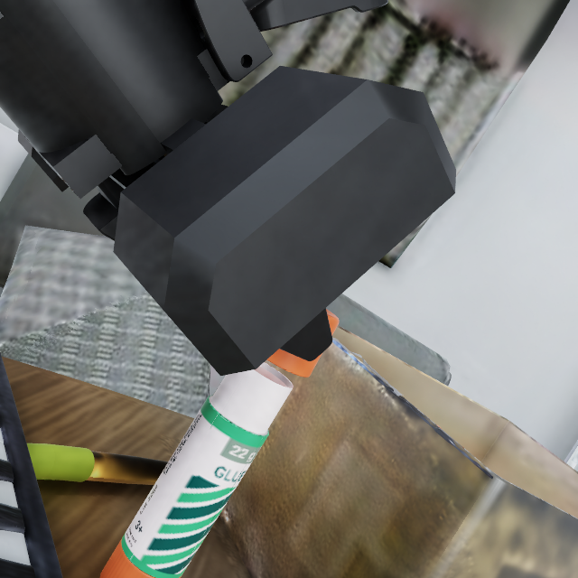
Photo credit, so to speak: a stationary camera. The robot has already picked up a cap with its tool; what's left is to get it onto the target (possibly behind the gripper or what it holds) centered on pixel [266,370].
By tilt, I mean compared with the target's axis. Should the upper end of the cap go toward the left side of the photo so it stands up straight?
No
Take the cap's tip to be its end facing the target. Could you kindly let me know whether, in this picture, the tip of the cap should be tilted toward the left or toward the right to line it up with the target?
The tip should be tilted toward the left.
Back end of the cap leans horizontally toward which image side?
Left
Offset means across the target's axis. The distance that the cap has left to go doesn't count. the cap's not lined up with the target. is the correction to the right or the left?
to the left
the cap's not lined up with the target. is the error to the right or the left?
to the right
